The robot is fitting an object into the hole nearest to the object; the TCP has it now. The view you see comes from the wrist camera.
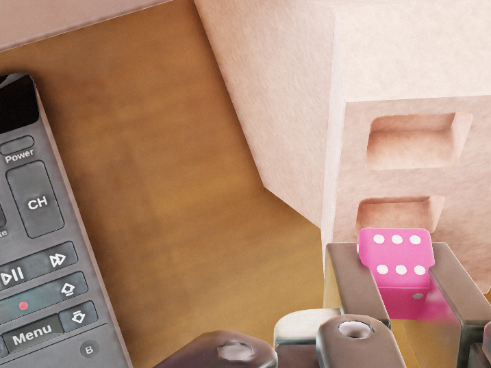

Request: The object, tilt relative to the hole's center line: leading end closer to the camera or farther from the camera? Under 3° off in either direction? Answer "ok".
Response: Farther
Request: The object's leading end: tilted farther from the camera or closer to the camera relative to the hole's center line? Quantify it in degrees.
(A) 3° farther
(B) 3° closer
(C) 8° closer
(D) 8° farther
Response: D
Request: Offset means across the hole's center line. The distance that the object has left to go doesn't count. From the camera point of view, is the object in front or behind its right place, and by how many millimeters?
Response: In front, 3.6 mm
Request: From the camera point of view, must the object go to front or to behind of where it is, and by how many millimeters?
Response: To behind, 3.6 mm
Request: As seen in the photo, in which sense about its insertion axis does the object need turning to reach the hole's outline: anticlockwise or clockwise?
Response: anticlockwise
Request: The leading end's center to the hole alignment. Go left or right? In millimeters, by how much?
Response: Right, 2.6 mm
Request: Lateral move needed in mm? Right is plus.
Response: 2.6 mm
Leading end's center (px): (388, 245)
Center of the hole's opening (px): (398, 217)
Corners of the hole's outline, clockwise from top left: (359, 198), (447, 194), (433, 234), (353, 237)
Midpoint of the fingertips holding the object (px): (382, 284)
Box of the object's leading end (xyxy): [348, 223, 430, 264]
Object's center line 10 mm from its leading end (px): (393, 286)
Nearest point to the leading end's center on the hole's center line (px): (402, 251)
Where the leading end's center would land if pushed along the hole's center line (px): (384, 210)
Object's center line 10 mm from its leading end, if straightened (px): (393, 290)
